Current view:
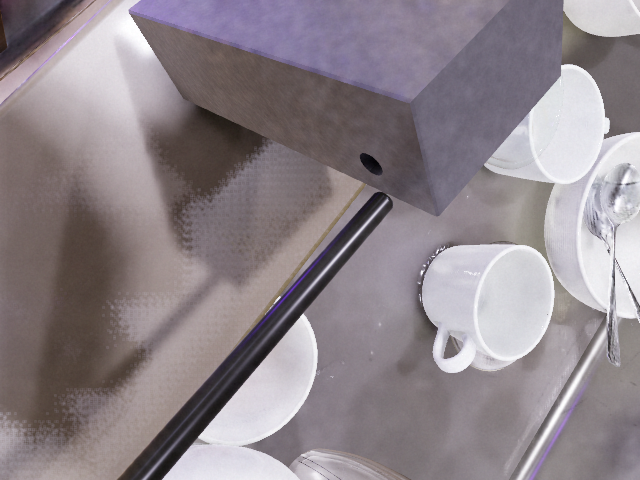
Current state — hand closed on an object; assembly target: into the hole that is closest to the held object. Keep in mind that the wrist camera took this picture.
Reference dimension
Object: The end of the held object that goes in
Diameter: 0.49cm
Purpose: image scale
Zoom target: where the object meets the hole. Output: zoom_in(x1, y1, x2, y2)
zoom_in(210, 100, 430, 320)
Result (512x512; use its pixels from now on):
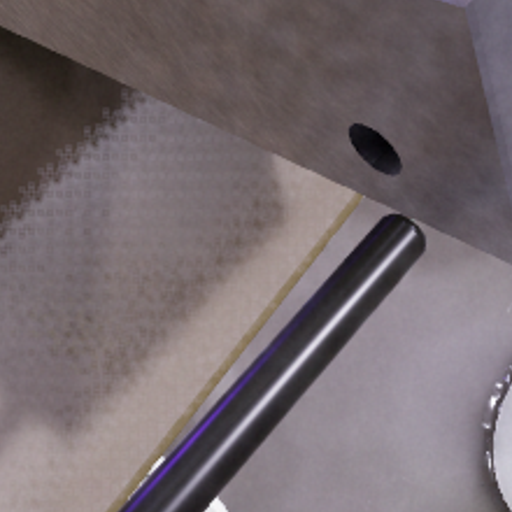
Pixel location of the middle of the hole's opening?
[374, 149]
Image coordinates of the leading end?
[410, 227]
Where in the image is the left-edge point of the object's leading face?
[389, 208]
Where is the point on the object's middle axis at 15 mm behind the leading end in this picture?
[294, 359]
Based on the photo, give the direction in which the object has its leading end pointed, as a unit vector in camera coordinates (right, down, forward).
[0.64, -0.72, 0.26]
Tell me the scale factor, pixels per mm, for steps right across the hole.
12.0
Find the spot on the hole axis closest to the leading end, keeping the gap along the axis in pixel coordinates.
[352, 173]
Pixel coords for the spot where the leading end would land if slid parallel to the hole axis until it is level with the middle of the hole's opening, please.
[431, 203]
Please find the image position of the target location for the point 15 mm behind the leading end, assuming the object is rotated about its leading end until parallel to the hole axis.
[291, 355]
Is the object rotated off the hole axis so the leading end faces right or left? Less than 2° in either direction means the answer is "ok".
ok
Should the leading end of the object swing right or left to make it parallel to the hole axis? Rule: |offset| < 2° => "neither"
neither
